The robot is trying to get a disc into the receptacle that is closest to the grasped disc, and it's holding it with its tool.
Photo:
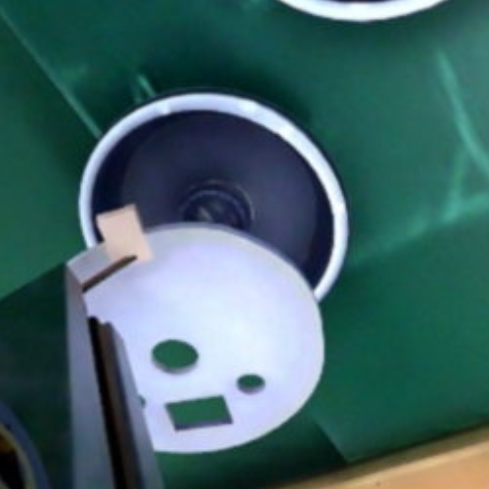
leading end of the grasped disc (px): (170, 344)
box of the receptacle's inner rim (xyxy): [93, 109, 332, 328]
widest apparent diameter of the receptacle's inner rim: 245 px
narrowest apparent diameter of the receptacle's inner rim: 211 px
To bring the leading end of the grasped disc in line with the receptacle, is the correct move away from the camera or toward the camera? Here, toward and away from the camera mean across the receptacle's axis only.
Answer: away
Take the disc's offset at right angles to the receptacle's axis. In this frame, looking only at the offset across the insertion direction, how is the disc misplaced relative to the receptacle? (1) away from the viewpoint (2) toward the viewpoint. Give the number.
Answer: 2
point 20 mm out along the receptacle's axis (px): (191, 276)
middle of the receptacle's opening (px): (209, 231)
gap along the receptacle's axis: 51.0 mm
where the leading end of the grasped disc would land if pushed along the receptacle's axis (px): (220, 210)
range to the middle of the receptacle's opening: 17.4 cm
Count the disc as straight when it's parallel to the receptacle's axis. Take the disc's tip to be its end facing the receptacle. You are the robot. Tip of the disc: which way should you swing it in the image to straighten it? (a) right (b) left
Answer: a
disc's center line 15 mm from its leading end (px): (161, 405)
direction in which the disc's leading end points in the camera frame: [0.08, -0.70, 0.71]
